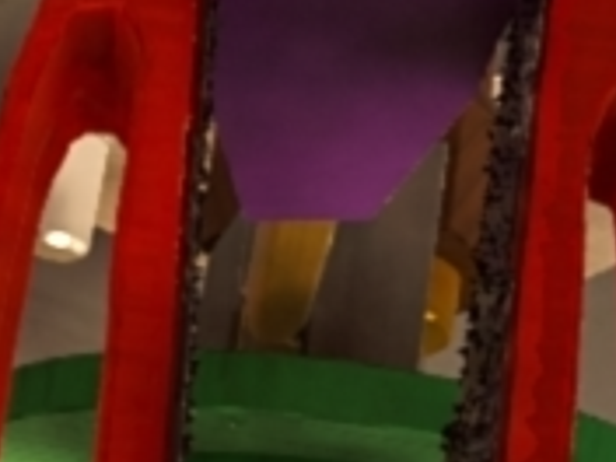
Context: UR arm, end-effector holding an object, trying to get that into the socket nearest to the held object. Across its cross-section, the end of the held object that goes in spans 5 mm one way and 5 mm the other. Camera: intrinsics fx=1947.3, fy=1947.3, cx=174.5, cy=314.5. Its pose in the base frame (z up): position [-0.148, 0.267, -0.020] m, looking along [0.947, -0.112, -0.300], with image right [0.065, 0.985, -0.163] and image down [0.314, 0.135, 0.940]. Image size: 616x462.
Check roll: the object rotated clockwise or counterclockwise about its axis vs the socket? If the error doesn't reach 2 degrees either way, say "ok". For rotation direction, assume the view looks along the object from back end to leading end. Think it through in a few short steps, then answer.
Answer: Across its leading end, its midline runs from [250, 318] to [294, 317]
Matched to the socket, that would run from [250, 314] to [294, 321]
So it's rolled about 10° counterclockwise
Answer: counterclockwise
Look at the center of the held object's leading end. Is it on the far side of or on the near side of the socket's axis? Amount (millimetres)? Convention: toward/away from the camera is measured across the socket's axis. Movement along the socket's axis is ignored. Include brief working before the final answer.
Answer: Leading end at [272, 317], socket at [270, 328]
Gap along the axis ≈ 3.6 mm
Pushed straight in, it lands at [273, 330]
Its miss has a component of 2.6 px to the near side
Scale that way ≈ 10.78 px/mm
Offset = 2.6 / 10.78 = 0.2 mm
Answer: near side, 0.2 mm
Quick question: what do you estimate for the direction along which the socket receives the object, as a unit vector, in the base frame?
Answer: [1.00, 0.00, 0.00]
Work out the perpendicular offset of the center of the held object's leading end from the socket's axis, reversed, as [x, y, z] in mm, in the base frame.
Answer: [0.0, -0.3, -0.2]
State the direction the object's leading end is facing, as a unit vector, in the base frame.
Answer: [1.00, -0.09, -0.02]
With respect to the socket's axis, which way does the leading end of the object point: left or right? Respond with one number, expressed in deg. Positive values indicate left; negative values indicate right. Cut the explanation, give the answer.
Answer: 5
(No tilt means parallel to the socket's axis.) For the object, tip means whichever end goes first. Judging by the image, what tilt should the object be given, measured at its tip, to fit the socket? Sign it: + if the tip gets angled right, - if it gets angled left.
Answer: 5°
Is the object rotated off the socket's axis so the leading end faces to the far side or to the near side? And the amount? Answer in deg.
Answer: far side, 2 degrees
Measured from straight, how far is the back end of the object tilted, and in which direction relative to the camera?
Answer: 2°, toward the camera
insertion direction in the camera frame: [0.06, 0.31, 0.95]
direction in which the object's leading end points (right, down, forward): [-0.02, 0.28, 0.96]
